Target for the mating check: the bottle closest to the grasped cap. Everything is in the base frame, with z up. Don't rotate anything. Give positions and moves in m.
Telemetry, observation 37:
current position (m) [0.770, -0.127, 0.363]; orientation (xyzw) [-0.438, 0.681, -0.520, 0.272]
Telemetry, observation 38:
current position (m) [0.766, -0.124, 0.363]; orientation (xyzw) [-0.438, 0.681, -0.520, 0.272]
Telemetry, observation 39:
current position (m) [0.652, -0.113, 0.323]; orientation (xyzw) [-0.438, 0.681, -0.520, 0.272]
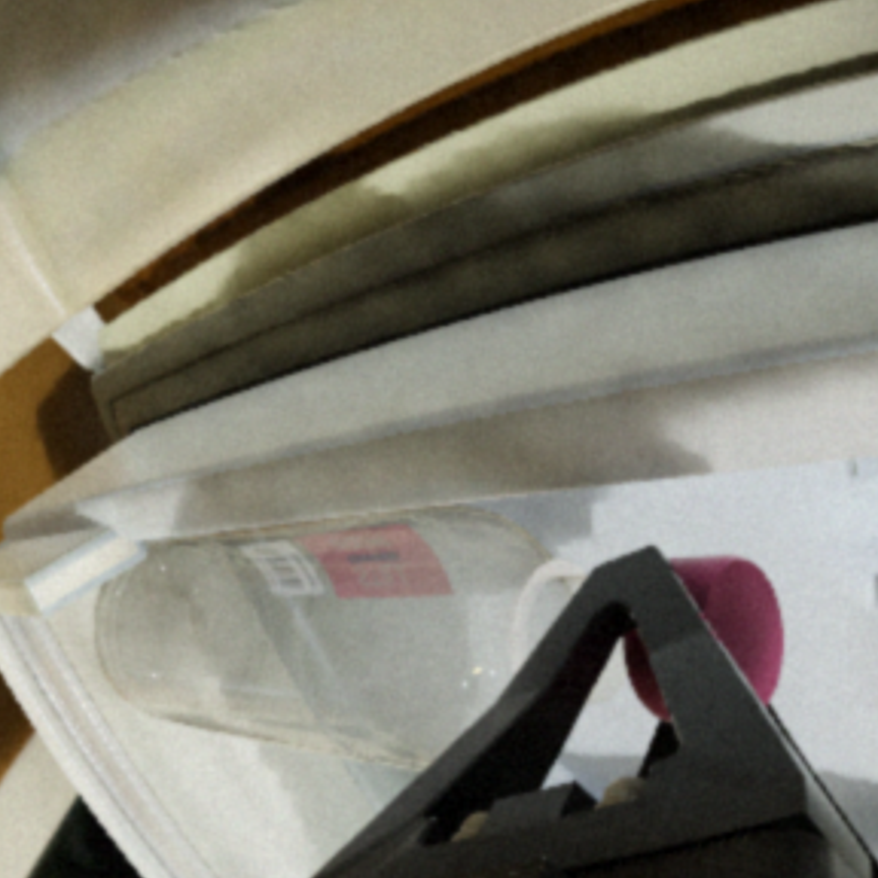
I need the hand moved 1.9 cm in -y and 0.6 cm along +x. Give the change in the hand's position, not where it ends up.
[0.006, -0.019, 0.000]

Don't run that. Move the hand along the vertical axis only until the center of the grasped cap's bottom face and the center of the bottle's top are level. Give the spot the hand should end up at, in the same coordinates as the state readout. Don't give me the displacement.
[0.652, -0.113, 0.308]

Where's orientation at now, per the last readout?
[-0.438, 0.681, -0.520, 0.272]
